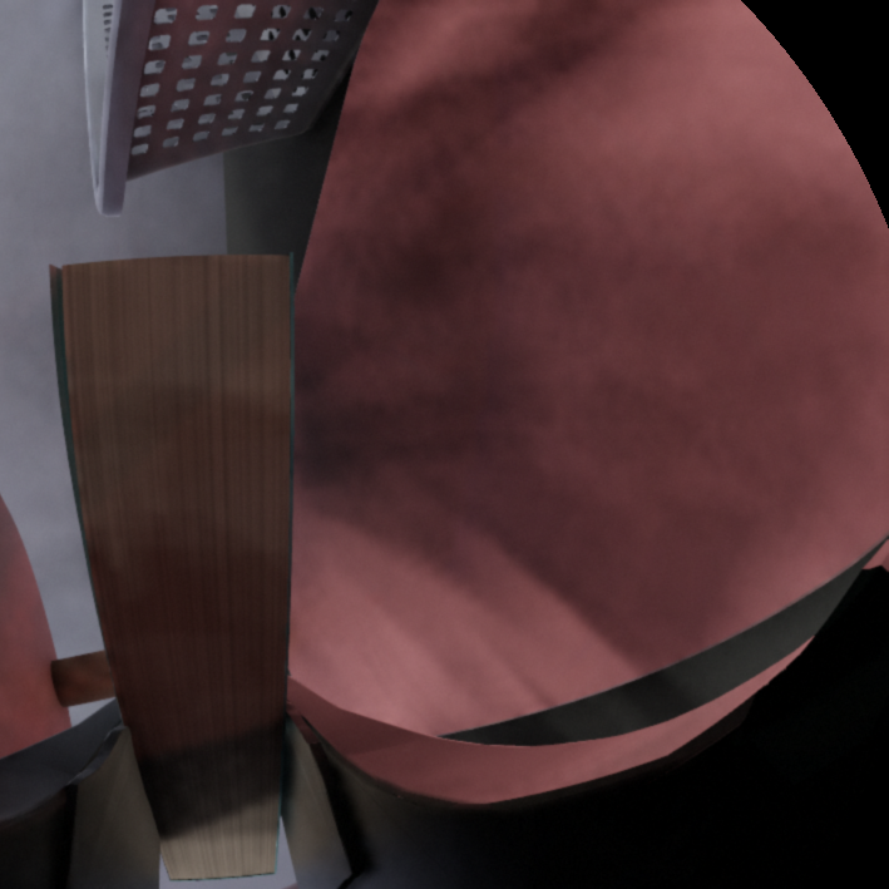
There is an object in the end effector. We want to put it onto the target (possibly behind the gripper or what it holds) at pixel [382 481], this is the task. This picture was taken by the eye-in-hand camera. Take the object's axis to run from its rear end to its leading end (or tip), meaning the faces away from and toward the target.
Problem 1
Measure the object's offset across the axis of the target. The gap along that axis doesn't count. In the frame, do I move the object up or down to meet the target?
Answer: down
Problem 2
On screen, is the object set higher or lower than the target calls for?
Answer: higher
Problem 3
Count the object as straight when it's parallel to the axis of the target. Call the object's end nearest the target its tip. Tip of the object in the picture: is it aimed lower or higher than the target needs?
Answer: lower
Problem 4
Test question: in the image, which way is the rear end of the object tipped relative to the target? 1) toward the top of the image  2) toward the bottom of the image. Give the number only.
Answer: 1
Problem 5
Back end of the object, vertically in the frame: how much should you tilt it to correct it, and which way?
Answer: 9°, down
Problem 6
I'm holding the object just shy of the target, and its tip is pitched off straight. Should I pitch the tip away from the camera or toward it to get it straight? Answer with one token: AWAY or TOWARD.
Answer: AWAY
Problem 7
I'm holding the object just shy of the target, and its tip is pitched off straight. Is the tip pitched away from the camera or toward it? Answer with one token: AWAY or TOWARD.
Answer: TOWARD
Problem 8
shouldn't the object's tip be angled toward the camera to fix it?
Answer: no
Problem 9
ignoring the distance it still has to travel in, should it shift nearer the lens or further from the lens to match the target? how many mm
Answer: nearer the lens, 15 mm
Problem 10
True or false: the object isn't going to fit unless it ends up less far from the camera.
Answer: True
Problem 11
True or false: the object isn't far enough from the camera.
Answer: False
